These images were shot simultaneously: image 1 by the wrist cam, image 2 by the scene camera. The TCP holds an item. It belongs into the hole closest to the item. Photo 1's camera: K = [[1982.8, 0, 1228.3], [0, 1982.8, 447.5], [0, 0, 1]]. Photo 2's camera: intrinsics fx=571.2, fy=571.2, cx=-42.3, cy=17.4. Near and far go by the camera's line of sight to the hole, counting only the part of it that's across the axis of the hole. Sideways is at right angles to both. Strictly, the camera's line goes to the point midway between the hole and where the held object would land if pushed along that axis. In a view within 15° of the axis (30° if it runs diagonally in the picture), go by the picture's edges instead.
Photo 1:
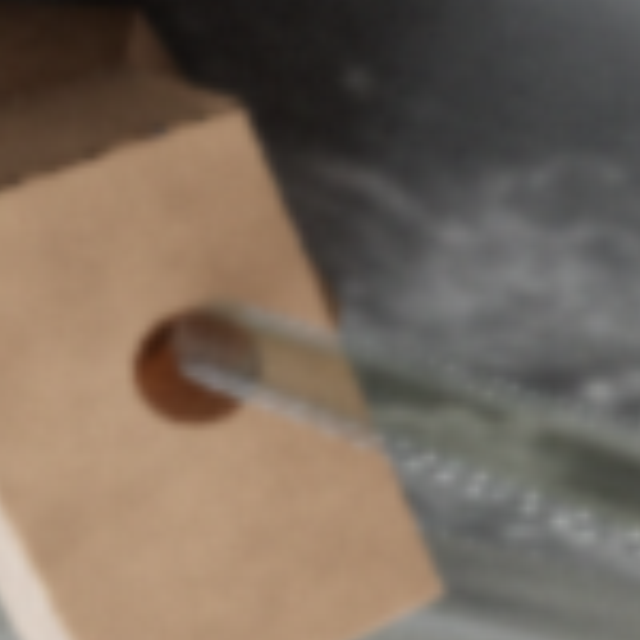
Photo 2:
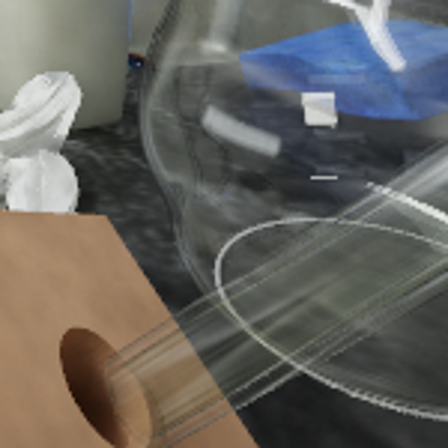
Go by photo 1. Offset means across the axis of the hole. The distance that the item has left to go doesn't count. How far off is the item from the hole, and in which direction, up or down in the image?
3.6 mm up
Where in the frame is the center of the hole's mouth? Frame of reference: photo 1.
(199, 367)
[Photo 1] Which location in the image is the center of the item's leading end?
(216, 341)
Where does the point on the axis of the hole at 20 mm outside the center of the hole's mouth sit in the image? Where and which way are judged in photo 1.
(262, 405)
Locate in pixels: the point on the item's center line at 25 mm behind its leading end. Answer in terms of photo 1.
(303, 371)
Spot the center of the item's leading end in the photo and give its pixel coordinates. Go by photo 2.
(133, 402)
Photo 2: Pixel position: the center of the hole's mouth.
(105, 385)
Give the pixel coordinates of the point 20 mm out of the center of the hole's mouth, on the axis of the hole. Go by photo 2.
(232, 290)
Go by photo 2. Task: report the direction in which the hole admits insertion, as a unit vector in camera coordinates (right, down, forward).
[-0.60, 0.73, 0.34]
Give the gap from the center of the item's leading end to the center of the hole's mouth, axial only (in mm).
0.9
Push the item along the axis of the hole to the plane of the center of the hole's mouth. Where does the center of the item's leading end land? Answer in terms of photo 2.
(128, 406)
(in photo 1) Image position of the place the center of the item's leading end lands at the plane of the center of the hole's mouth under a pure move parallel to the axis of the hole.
(213, 339)
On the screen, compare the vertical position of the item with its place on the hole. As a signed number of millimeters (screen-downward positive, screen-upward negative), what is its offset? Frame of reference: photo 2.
+3.0 mm
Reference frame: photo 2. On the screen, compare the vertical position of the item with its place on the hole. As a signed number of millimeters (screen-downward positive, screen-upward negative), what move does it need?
-3.0 mm
